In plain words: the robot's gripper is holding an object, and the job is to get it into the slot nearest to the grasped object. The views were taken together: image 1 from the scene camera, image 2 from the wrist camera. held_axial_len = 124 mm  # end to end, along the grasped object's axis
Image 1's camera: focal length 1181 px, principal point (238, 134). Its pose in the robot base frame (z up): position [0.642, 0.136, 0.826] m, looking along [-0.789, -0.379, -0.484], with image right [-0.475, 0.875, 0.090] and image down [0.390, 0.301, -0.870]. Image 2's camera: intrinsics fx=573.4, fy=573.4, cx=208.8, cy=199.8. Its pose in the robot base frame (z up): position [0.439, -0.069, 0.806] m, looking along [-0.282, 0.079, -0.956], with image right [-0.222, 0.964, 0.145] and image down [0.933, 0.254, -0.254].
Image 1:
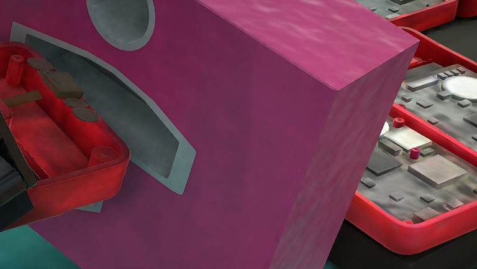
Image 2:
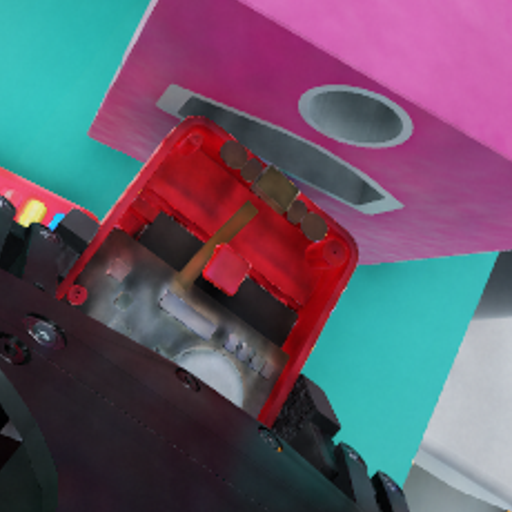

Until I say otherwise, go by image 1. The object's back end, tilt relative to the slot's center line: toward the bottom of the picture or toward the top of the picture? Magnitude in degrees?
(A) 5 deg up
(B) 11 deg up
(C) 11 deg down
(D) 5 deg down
B
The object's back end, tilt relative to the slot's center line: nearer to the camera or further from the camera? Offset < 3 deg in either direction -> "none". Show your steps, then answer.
Leading end at (77, 107)
20 mm back along its center line: (19, 119)
If it were straight, that would be at (28, 130)
The difference has a component of 5.0 px further from the camera
At about 2.21 px/mm, that's 5.0 / 2.21 = 2.3 mm
Its back end leans asin(2.3 / 20) = 7° that way, so its leading end points nearer to the camera
So: Further
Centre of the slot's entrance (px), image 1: (97, 96)
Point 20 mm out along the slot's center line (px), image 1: (51, 119)
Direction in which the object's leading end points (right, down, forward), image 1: [0.73, -0.19, 0.65]
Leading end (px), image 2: (276, 181)
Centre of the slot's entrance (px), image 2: (287, 153)
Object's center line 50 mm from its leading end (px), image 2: (177, 337)
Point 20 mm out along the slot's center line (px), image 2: (264, 217)
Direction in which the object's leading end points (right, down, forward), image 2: [0.52, -0.77, 0.37]
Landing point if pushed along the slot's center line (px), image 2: (286, 153)
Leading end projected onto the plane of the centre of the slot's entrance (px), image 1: (97, 97)
